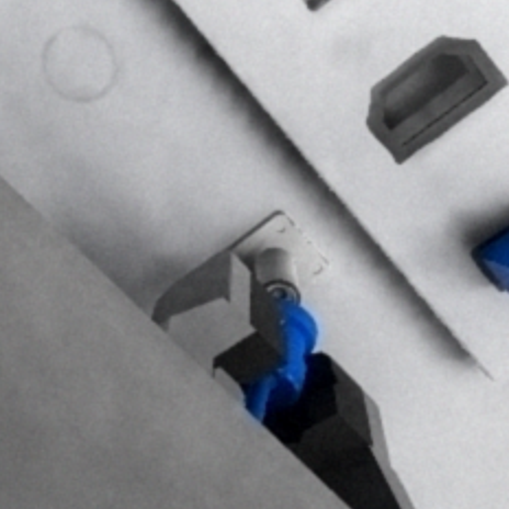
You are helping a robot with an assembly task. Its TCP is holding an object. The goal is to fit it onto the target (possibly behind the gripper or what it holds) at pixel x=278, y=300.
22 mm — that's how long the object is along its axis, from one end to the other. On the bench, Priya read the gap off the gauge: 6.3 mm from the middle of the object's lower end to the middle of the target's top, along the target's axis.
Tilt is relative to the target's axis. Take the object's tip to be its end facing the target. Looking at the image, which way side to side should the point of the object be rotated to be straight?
Left
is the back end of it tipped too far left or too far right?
left
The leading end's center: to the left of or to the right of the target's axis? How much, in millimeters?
left, 0.5 mm
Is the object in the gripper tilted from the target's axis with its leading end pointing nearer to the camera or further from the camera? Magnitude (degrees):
nearer, 14 degrees
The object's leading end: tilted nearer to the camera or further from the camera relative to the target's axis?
nearer
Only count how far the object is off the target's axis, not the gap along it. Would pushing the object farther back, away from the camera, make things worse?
Yes
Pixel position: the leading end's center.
(279, 324)
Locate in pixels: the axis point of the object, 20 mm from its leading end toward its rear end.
(253, 412)
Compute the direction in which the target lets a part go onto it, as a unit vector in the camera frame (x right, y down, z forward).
[0.05, -0.39, 0.92]
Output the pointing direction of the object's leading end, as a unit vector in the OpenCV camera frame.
[0.30, -0.61, 0.74]
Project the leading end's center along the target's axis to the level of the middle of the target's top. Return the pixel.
(277, 306)
